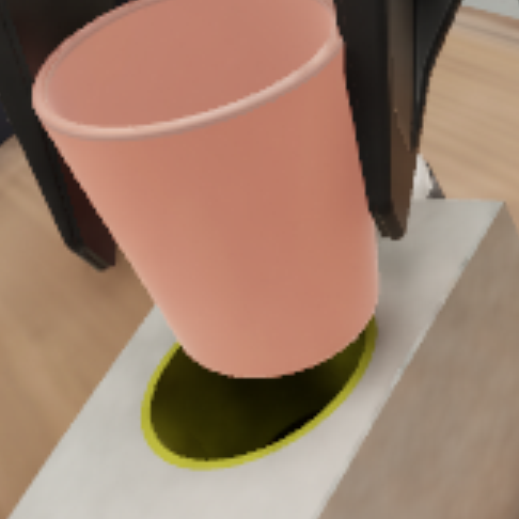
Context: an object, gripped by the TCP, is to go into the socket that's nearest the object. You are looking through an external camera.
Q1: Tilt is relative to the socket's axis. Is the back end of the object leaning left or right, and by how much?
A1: Right, 11.4°
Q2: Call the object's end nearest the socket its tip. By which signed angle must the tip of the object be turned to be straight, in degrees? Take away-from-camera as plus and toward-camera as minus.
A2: -7.4°
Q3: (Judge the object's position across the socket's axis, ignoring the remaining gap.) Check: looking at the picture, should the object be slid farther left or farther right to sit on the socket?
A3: Farther left
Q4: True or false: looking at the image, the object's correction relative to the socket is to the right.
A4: False
